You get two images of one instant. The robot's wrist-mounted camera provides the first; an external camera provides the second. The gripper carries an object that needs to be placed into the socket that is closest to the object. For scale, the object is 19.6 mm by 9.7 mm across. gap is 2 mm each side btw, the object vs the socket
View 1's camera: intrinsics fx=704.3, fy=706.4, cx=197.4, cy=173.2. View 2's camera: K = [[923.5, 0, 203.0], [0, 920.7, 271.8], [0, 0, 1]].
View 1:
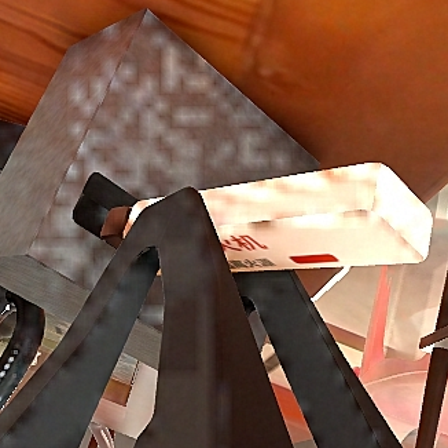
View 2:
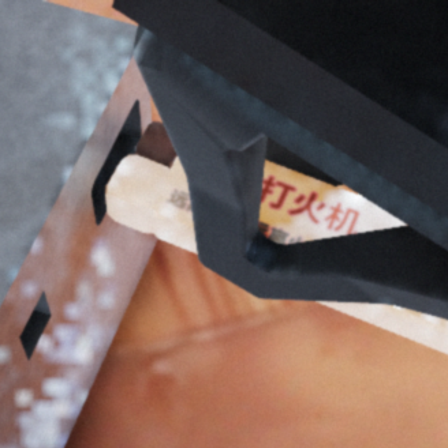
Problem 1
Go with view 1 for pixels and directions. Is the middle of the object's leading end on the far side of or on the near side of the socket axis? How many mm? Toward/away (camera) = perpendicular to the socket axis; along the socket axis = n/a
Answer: far side, 0.2 mm
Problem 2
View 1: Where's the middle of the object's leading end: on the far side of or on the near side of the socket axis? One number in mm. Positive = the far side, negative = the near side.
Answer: 0.2
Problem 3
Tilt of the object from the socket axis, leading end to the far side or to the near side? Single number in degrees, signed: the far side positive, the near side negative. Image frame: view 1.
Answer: -5
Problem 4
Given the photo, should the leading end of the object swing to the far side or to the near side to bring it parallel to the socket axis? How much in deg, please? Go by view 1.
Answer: far side, 5 degrees
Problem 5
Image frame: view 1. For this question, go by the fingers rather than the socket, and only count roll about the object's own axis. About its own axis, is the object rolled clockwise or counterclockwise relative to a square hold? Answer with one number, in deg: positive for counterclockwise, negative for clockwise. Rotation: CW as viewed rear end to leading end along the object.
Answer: 1
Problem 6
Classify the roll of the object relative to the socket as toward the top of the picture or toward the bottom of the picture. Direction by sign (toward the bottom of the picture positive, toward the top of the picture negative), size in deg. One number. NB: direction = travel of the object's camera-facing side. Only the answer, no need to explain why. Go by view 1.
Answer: 1
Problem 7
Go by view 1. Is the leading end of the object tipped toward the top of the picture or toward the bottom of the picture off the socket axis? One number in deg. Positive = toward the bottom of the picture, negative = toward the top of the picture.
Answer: 0
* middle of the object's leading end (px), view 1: (129, 241)
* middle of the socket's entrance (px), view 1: (119, 218)
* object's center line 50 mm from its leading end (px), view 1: (298, 223)
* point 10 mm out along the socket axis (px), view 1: (143, 215)
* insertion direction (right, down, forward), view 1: [-0.65, 0.12, 0.75]
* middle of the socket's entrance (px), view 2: (117, 162)
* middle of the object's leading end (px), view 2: (124, 165)
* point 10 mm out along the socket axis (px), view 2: (166, 176)
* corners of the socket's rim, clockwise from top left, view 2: (138, 94), (142, 138), (97, 230), (90, 189)
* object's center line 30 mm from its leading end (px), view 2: (273, 223)
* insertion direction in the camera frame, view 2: [-0.94, -0.29, 0.16]
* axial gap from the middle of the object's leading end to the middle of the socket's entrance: 3.0 mm
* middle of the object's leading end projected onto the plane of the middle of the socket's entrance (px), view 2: (109, 161)
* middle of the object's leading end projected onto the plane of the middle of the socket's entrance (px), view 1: (122, 242)
